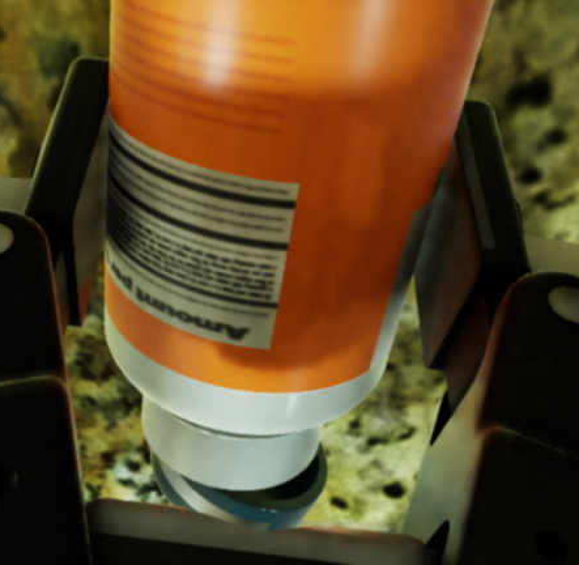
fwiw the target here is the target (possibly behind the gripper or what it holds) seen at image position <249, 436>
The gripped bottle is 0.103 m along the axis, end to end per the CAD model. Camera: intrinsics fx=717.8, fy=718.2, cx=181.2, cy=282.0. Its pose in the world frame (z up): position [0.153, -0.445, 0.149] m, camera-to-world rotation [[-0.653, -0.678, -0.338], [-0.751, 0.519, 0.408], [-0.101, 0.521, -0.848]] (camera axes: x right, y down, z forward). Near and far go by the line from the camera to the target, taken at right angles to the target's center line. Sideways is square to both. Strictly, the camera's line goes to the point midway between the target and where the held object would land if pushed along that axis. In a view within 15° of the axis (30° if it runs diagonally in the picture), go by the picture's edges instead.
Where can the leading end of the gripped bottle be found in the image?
(230, 420)

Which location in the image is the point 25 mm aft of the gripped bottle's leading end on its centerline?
(246, 316)

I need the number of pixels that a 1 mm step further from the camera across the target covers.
2.8

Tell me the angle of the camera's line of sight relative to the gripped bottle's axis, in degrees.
47.2

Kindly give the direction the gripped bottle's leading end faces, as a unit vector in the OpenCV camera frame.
[-0.08, 0.84, 0.54]

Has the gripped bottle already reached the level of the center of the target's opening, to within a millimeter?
no

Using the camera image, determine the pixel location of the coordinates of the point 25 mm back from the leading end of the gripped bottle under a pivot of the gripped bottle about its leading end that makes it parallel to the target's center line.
(284, 324)

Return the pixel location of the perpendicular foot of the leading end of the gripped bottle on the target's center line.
(283, 381)

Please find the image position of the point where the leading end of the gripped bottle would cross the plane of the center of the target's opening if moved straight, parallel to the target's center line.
(196, 480)

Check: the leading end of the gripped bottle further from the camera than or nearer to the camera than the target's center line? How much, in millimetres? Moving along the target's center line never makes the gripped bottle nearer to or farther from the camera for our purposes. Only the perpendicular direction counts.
20.9 mm nearer

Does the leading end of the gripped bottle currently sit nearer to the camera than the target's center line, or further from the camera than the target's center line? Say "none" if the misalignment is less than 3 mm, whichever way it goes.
nearer

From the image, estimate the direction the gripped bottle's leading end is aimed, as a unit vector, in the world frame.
[-0.70, 0.71, -0.01]

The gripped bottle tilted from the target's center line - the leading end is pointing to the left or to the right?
right

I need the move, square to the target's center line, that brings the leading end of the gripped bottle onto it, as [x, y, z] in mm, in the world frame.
[-10.1, -5.5, -18.1]

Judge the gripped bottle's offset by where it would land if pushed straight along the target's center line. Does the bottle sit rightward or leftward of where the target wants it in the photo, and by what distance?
Leftward, 5.2 mm

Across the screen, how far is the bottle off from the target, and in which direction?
5.2 mm to the left

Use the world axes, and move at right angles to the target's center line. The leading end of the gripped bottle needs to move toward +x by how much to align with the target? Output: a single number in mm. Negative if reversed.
-10.1

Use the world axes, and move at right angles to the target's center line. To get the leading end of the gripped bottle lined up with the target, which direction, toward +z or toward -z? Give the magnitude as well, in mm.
18.1 mm -z
